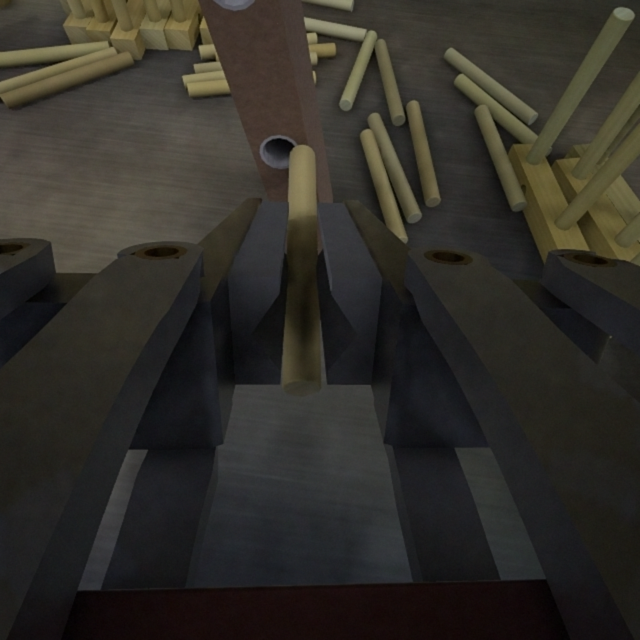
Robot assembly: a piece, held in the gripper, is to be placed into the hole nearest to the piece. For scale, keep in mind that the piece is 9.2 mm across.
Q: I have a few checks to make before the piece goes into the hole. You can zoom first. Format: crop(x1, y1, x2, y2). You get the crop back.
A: crop(230, 120, 360, 250)
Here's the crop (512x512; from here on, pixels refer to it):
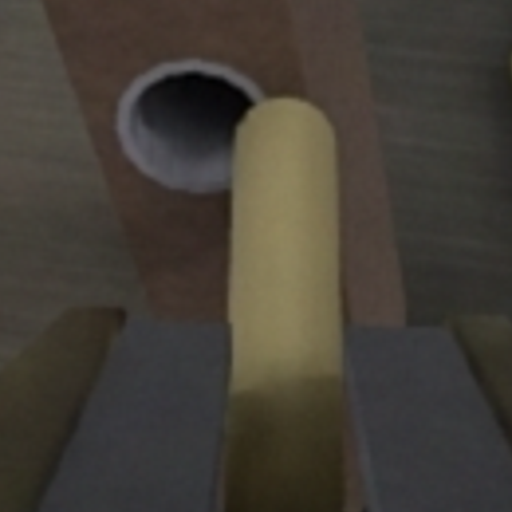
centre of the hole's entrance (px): (197,129)
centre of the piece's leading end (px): (285,141)
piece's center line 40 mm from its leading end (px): (284,443)
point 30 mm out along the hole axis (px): (184,374)
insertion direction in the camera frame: [-0.01, -0.88, 0.47]
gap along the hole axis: 2.0 mm
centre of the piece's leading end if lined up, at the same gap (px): (196,144)
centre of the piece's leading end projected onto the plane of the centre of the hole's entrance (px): (285,126)
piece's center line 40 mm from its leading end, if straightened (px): (280,483)
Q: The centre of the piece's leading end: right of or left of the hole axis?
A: right
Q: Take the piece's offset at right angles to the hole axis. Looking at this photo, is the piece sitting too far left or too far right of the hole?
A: It's sitting too far right.
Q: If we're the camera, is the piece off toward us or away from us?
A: toward us
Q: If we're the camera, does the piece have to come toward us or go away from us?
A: away from us
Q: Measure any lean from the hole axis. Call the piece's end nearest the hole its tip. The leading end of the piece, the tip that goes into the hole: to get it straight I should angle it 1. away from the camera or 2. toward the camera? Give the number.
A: 2
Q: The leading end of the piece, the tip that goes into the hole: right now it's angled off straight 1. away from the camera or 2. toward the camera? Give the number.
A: 1
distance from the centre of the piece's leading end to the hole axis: 8.3 mm
